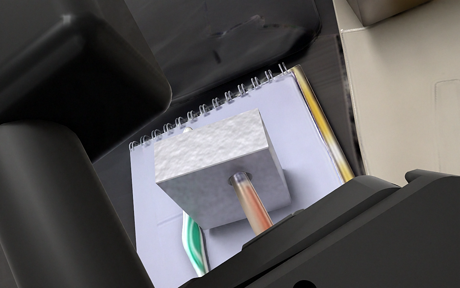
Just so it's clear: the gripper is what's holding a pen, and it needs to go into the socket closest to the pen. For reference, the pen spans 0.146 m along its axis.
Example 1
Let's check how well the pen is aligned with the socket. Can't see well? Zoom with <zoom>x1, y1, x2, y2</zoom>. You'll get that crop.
<zoom>200, 150, 300, 250</zoom>
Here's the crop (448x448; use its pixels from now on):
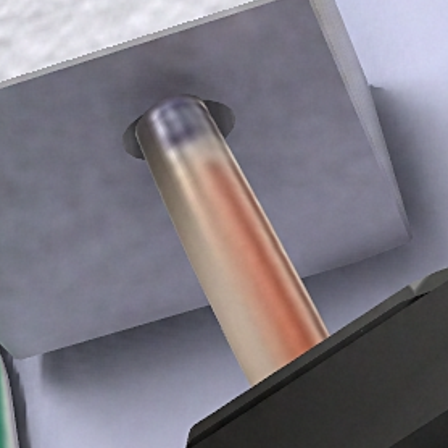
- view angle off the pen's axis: 52°
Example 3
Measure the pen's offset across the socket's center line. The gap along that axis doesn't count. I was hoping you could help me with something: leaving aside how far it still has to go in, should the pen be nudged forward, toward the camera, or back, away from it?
back
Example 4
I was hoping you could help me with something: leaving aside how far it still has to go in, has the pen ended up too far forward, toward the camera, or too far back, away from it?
forward
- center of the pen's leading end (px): (170, 120)
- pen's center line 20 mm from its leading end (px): (233, 244)
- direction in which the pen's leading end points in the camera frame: [-0.34, -0.64, 0.69]
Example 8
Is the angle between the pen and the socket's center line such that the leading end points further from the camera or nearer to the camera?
further
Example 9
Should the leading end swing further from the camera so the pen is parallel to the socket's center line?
no
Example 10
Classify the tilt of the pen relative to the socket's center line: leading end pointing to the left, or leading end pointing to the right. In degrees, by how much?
12° left
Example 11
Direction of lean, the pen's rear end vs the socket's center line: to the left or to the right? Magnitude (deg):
12° right
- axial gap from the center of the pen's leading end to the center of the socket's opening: 3 mm
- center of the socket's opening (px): (178, 131)
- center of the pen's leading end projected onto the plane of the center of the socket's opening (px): (165, 98)
